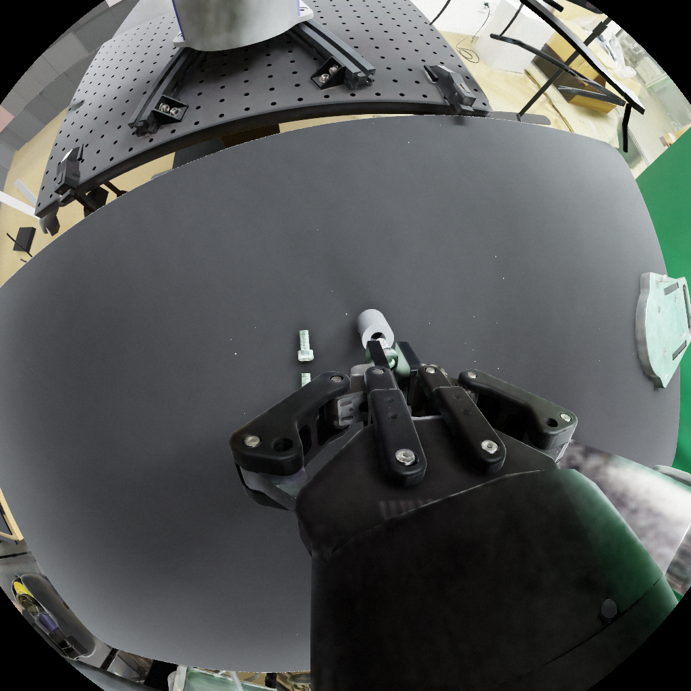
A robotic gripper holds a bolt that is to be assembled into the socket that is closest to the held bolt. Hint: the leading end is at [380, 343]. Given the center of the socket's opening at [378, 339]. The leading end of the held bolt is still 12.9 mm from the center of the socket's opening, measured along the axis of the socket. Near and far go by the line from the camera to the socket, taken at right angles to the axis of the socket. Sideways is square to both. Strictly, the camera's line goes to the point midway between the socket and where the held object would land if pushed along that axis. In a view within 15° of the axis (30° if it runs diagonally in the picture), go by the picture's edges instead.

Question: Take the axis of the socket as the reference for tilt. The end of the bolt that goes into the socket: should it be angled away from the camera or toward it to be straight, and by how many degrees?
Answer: Away from the camera, 6°
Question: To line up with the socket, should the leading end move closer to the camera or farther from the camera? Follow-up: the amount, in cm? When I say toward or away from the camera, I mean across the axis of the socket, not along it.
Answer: 0.25 cm farther
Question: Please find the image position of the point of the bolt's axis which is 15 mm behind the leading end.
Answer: [385, 355]
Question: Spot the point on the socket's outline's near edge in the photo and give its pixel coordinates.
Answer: [375, 332]
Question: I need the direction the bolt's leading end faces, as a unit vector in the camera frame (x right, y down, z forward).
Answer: [-0.11, -0.47, 0.88]
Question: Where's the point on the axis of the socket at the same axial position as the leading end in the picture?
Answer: [381, 346]
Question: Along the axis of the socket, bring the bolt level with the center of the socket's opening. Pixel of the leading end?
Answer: [377, 336]
